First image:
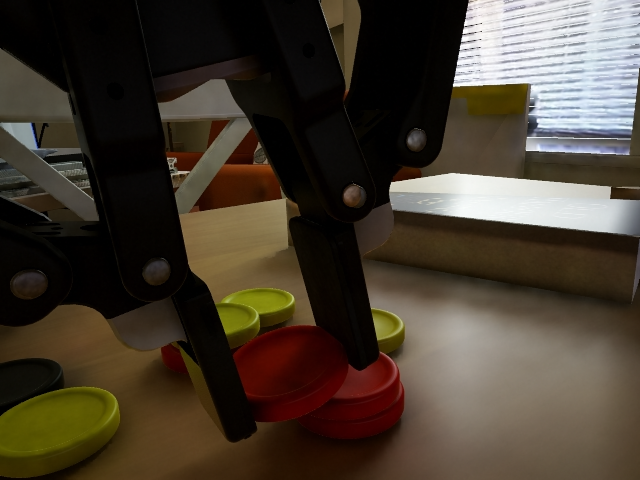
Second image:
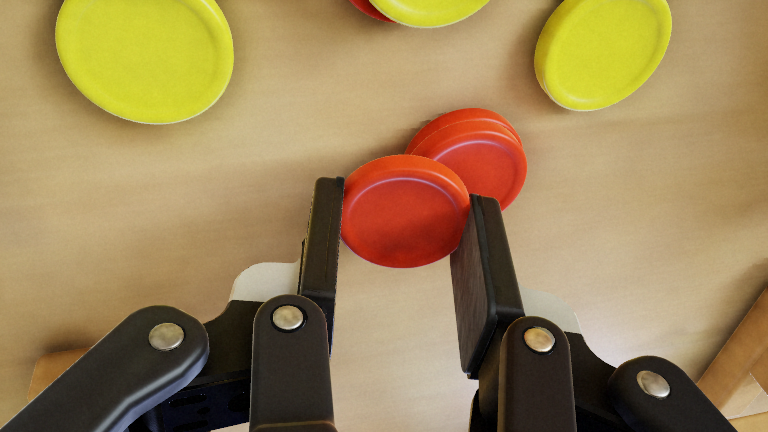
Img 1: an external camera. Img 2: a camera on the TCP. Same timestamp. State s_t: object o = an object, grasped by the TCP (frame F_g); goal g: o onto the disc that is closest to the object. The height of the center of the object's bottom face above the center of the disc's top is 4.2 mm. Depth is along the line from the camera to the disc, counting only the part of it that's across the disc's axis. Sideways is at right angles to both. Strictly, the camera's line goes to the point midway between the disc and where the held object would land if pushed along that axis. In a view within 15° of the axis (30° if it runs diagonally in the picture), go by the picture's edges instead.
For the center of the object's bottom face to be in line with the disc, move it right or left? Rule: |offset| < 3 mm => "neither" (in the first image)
Right

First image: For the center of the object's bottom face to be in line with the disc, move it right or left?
Right

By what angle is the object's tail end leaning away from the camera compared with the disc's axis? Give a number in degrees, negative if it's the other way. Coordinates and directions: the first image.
-7

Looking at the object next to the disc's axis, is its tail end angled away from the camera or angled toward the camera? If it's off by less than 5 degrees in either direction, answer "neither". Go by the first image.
Toward

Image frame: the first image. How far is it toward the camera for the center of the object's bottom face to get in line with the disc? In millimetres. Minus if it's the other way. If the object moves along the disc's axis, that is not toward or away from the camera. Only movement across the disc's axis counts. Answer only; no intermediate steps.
-10.5

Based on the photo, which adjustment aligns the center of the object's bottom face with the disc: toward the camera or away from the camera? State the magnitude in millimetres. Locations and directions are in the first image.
Away, 10.5 mm

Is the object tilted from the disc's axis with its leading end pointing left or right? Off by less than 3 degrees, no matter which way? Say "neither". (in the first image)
Right

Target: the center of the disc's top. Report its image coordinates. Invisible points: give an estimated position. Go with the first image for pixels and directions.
[341, 369]

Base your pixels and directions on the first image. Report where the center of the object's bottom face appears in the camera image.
[287, 377]

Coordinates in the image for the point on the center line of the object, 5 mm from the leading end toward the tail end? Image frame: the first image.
[282, 361]

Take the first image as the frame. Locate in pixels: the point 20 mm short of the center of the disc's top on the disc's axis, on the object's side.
[339, 301]

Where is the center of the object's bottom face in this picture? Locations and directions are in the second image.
[402, 207]

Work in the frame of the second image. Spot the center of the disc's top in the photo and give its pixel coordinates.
[467, 185]

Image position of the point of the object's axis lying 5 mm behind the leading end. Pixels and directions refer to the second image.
[402, 221]

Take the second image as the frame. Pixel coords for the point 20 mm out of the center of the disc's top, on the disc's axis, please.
[496, 240]

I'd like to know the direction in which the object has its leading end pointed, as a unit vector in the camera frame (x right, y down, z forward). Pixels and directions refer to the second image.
[0.01, -0.66, 0.75]

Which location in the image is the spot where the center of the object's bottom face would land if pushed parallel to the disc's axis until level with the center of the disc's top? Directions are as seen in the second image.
[398, 196]

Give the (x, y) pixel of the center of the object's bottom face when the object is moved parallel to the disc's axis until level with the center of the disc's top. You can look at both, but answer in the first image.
[288, 392]

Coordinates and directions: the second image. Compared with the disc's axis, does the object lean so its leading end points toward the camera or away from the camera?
Away

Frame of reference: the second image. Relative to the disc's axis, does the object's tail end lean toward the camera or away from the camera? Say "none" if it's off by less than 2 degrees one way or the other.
Toward

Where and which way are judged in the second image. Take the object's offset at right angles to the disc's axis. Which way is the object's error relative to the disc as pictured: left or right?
Left

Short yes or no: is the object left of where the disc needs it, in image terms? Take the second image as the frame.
Yes

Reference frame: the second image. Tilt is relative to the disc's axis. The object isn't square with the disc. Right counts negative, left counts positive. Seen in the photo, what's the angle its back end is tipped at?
12°

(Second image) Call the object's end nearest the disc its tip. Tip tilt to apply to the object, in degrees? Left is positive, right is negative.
+12°
